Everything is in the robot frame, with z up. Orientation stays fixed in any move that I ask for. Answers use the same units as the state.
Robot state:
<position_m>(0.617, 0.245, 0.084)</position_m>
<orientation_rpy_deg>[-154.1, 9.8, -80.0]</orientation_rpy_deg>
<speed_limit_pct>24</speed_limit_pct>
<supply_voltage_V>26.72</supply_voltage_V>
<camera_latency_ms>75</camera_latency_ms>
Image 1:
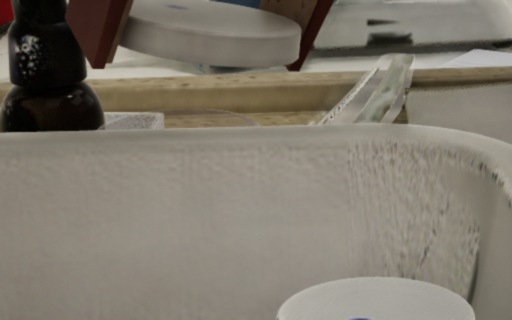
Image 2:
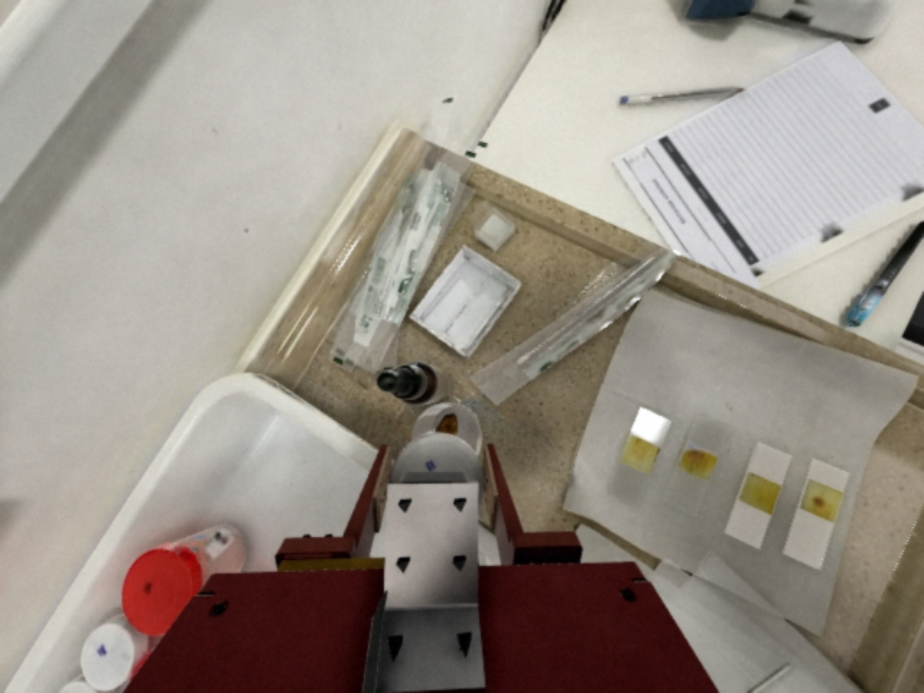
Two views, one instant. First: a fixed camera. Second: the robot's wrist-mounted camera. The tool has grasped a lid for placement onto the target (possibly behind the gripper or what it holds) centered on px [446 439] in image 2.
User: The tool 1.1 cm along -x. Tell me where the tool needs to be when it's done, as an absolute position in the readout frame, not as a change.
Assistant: (0.606, 0.245, 0.084)
